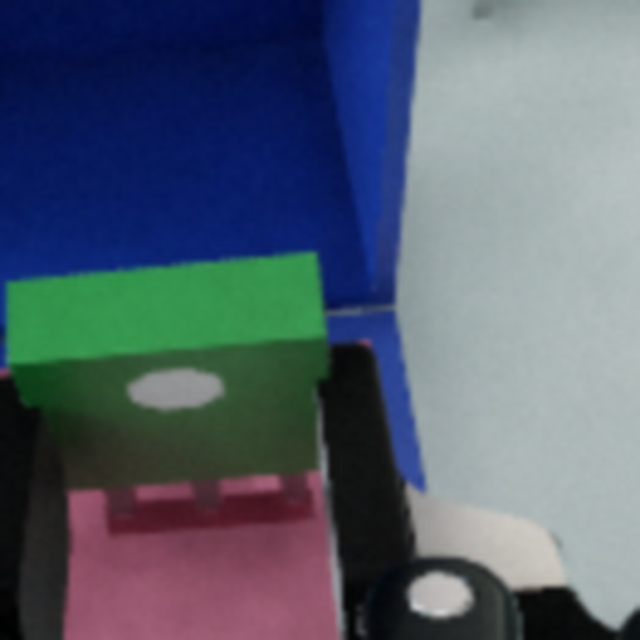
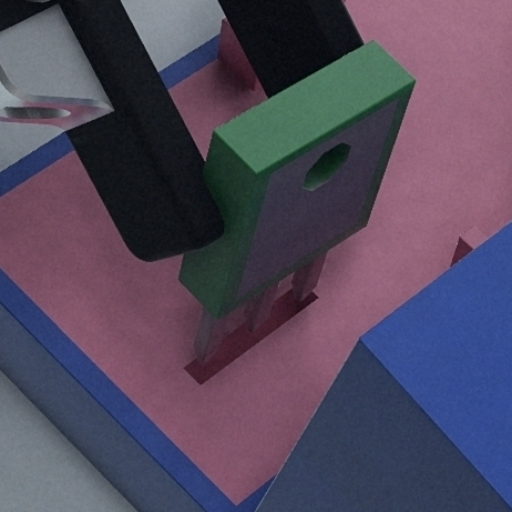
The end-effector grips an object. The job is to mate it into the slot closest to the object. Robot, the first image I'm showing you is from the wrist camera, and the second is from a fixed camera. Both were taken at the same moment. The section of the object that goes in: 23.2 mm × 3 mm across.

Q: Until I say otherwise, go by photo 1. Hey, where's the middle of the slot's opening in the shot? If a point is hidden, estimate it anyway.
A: (210, 511)
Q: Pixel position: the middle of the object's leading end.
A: (212, 507)
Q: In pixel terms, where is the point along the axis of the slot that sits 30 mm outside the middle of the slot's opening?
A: (208, 414)
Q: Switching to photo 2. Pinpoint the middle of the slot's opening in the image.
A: (251, 332)
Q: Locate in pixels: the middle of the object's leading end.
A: (251, 328)
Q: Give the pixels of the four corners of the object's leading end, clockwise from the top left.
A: (194, 359), (299, 291), (307, 299), (202, 367)
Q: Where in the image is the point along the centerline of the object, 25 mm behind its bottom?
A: (280, 232)
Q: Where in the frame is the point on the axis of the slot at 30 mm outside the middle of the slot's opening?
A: (272, 222)
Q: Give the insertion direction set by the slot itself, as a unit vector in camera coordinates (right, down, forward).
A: [-0.19, 0.57, 0.80]
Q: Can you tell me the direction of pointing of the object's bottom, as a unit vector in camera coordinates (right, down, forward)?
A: [-0.25, 0.60, 0.76]
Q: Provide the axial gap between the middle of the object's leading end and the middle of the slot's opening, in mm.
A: 1.4
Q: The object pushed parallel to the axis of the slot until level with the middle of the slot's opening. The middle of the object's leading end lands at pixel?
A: (251, 333)
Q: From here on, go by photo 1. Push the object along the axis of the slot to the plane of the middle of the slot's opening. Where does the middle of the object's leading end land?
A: (212, 511)
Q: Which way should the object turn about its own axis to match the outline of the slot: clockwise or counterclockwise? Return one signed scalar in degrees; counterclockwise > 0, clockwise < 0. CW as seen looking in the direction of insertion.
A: 2
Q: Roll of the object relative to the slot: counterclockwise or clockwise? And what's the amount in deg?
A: 2° clockwise
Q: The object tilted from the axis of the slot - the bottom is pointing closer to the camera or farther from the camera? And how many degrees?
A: 0°
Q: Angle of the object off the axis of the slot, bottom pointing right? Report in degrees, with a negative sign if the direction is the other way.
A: 5
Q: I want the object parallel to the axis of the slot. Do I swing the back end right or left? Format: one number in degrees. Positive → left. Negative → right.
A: -5
